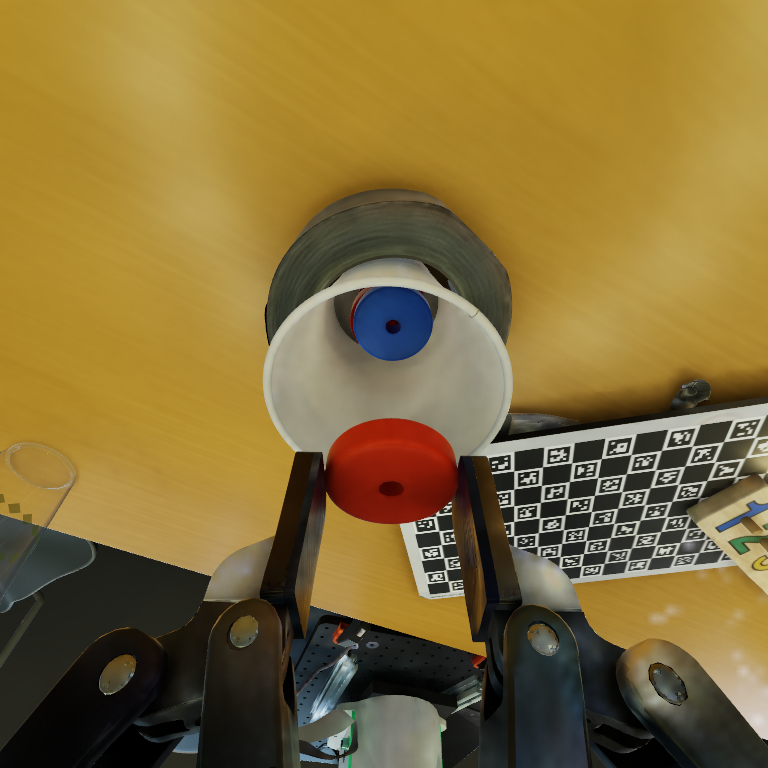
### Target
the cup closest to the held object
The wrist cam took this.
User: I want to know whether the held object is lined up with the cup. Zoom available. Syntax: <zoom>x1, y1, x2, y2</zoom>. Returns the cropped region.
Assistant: <zoom>110, 100, 540, 530</zoom>
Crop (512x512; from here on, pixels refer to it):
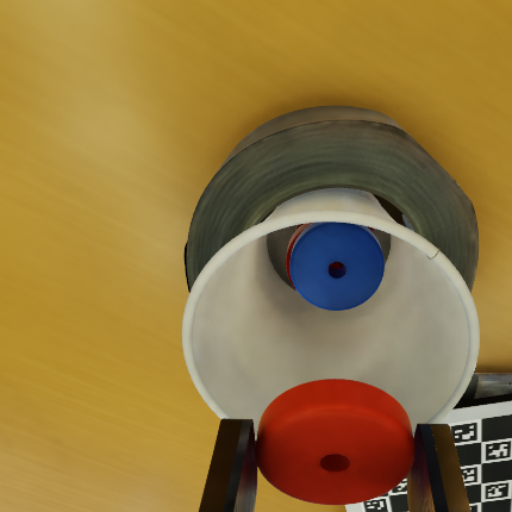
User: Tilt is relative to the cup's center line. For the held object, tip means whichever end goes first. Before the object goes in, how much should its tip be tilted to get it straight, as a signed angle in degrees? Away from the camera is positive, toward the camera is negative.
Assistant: +8°
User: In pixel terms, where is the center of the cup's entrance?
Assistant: (331, 355)
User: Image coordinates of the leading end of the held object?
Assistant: (334, 430)
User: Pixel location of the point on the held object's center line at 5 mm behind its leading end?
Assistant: (334, 446)
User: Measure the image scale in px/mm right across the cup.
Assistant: 3.3
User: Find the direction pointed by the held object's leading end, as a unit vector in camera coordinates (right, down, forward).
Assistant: [0.01, -0.63, 0.78]
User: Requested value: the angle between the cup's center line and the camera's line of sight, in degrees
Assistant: 33°
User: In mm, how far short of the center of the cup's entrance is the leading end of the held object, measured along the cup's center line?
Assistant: 33 mm
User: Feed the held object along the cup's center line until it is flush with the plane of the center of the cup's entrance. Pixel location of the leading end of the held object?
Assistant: (333, 357)
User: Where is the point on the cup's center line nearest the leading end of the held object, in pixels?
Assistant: (332, 428)
